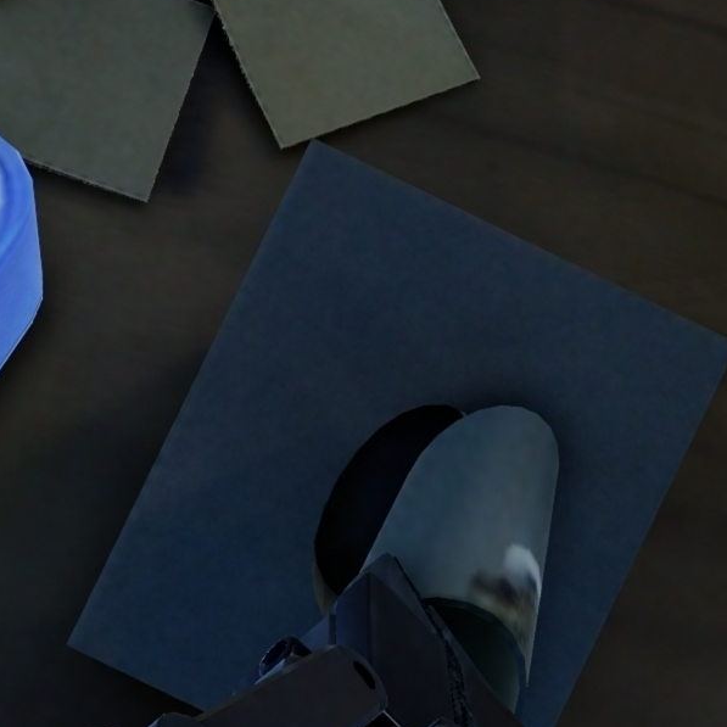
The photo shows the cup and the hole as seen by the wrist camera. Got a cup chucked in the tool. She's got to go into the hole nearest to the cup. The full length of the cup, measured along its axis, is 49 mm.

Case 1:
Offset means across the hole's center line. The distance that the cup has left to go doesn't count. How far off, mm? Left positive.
-11.5 mm
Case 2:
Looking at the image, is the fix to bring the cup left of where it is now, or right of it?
The fix is to bring it left.
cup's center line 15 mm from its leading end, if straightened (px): x=488, y=501
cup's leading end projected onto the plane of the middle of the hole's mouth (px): x=470, y=479
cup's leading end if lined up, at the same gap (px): x=404, y=533
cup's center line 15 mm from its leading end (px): x=459, y=548
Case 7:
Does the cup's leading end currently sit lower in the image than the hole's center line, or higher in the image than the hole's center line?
higher
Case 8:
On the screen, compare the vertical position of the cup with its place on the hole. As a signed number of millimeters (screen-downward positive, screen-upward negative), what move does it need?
+7.1 mm
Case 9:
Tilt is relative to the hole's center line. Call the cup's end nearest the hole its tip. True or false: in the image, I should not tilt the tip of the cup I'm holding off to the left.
False
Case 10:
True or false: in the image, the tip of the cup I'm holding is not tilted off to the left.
True
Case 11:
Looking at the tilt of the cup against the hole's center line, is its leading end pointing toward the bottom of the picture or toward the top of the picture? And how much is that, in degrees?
29° up
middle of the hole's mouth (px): x=401, y=522
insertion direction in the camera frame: [-0.01, 0.01, 1.00]
